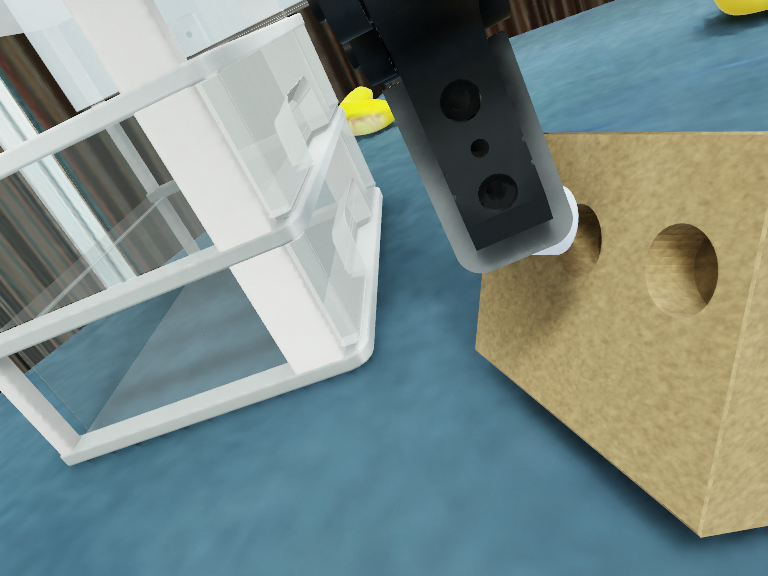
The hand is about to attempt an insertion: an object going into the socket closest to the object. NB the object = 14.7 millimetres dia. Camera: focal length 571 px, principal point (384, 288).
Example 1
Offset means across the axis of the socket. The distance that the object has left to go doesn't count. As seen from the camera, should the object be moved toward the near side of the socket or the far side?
far
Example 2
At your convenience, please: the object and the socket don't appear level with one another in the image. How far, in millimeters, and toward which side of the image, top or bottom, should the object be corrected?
Toward the bottom, 4.5 mm
